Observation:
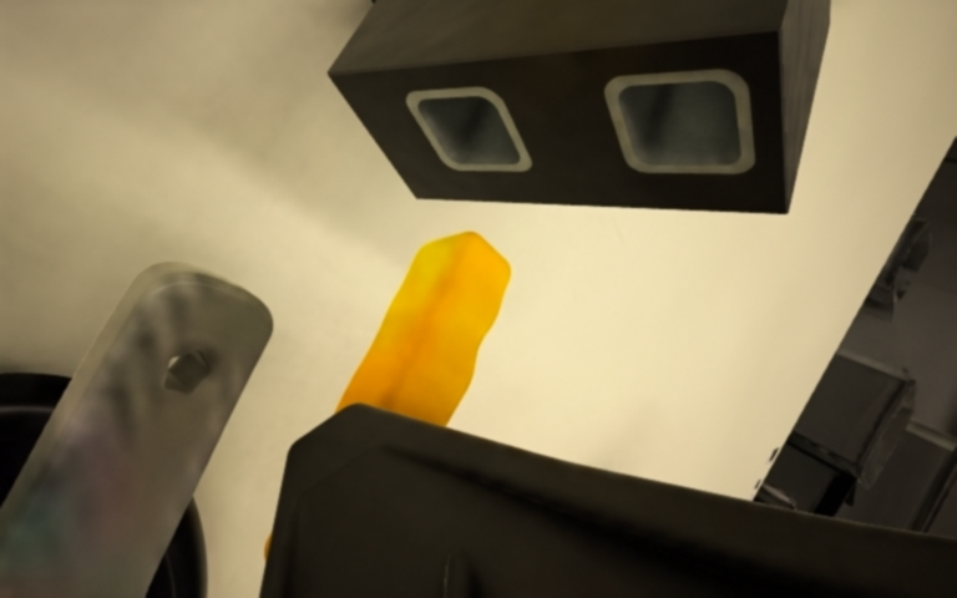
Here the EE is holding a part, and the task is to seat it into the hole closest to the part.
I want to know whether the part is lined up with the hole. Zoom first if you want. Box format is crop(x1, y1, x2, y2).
crop(300, 10, 710, 420)
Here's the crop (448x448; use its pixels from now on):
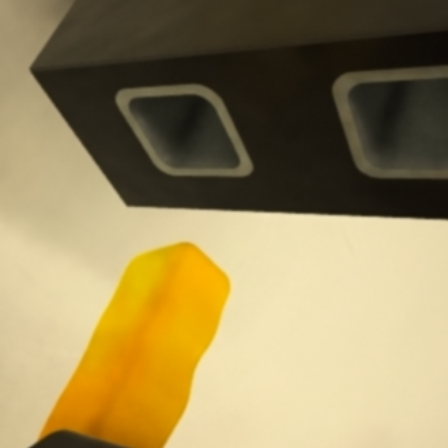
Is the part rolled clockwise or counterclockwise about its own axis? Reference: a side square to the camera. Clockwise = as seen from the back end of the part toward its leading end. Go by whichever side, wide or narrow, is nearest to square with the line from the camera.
Clockwise
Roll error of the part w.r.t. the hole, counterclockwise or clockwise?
Counterclockwise
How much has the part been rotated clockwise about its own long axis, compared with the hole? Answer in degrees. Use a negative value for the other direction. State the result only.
-21
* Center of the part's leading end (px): (189, 261)
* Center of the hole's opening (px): (184, 134)
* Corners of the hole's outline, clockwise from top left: (122, 98), (207, 92), (245, 168), (165, 168)
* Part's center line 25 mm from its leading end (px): (116, 414)
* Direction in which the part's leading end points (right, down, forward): [0.38, -0.83, 0.41]
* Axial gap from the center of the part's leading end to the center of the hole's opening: 20.1 mm
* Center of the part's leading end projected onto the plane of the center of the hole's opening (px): (237, 158)
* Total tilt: 0°
